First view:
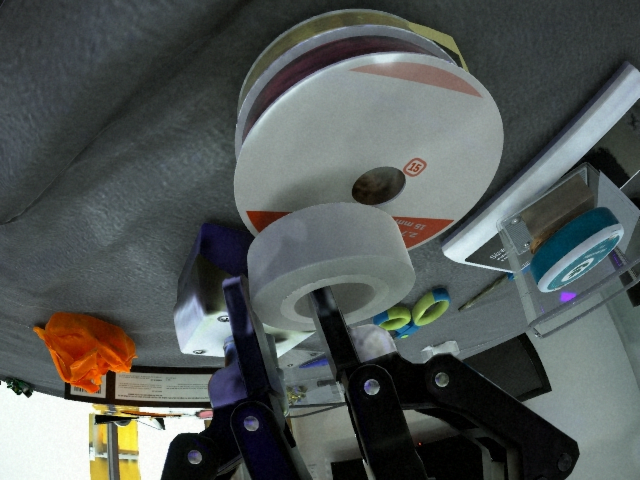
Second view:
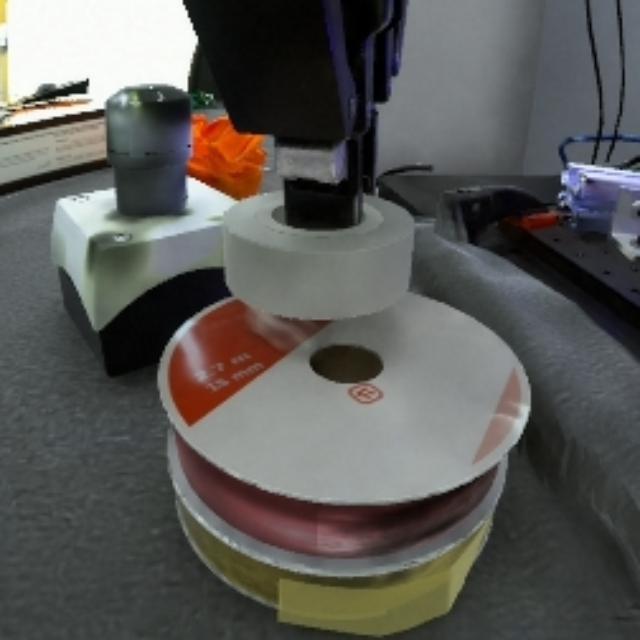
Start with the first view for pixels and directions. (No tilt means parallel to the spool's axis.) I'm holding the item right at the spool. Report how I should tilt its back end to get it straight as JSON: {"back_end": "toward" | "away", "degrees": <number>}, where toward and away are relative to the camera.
{"back_end": "toward", "degrees": 1.5}
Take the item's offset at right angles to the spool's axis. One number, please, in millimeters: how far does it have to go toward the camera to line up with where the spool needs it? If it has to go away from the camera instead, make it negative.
+9.9 mm
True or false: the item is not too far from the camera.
False
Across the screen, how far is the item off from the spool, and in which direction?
24.9 mm to the left
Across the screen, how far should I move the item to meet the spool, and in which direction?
24.9 mm to the right
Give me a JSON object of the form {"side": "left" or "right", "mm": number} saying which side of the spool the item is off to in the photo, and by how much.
{"side": "left", "mm": 24.9}
